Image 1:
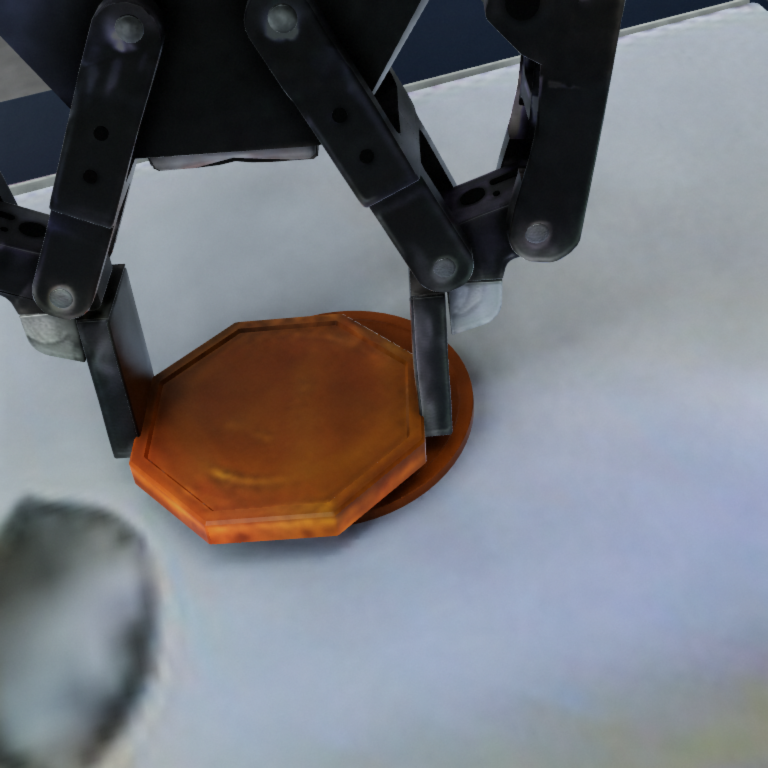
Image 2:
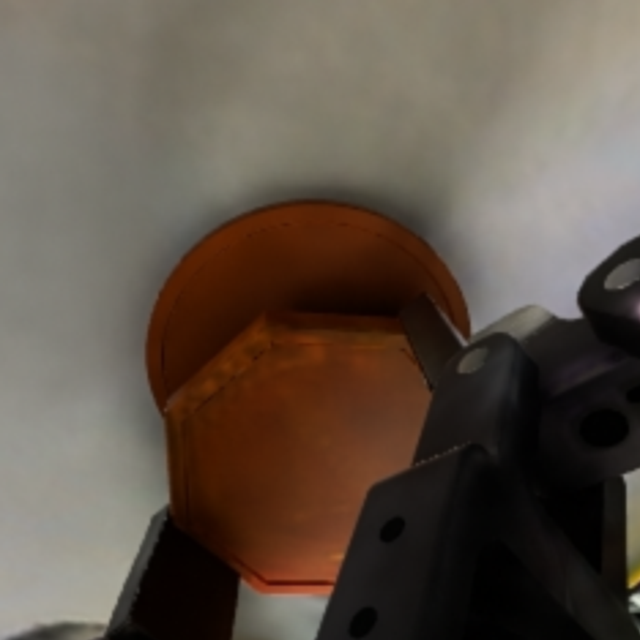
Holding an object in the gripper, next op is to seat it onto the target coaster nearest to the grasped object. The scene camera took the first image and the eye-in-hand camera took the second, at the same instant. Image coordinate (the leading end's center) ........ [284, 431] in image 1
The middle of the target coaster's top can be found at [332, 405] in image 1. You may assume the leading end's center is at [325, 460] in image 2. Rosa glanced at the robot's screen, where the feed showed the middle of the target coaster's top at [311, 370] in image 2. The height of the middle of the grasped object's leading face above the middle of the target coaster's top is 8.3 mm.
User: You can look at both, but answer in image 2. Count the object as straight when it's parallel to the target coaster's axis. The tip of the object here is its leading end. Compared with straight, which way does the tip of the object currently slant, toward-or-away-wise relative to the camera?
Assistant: Away from the camera

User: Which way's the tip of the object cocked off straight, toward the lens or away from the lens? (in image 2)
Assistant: Away

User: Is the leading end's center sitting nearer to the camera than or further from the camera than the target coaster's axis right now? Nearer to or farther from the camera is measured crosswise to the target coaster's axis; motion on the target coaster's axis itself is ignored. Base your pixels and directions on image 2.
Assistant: Further

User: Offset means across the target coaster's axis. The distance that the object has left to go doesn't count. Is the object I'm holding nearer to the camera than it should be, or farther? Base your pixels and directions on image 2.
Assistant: It's farther than it should be.
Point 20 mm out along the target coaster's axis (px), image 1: [317, 345]
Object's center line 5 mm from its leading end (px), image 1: [281, 415]
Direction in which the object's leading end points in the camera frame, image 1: [0.08, 0.74, 0.67]
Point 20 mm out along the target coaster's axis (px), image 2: [318, 425]
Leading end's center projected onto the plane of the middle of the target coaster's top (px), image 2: [322, 437]
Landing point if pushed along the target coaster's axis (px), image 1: [291, 455]

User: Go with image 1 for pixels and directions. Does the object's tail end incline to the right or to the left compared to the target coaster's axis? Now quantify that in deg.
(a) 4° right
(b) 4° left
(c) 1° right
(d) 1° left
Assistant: a

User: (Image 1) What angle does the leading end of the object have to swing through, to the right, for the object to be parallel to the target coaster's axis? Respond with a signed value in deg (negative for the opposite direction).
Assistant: +4
